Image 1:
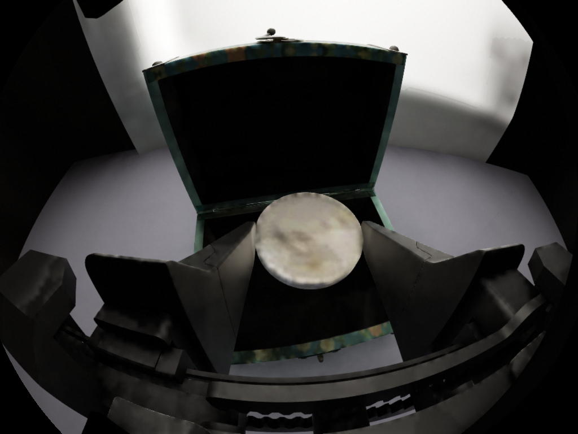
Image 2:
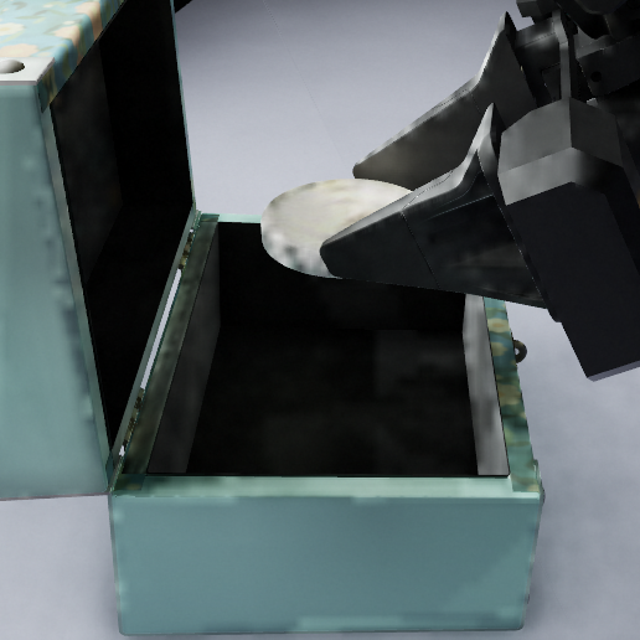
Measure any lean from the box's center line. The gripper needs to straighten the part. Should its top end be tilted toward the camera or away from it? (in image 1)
toward
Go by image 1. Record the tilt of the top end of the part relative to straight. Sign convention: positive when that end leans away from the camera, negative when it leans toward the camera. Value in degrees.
3.0°
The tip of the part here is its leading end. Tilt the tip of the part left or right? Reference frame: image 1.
Right
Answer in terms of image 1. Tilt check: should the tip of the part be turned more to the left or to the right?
right
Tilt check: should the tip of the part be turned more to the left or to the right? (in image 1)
right
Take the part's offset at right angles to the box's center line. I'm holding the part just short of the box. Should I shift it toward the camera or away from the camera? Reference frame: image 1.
I should shift it away from the camera.
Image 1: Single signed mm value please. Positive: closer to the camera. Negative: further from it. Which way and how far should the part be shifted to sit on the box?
-0.7
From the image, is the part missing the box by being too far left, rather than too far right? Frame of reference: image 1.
No
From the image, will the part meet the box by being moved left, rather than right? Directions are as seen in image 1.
Yes
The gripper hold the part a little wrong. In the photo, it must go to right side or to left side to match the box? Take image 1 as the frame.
Left side
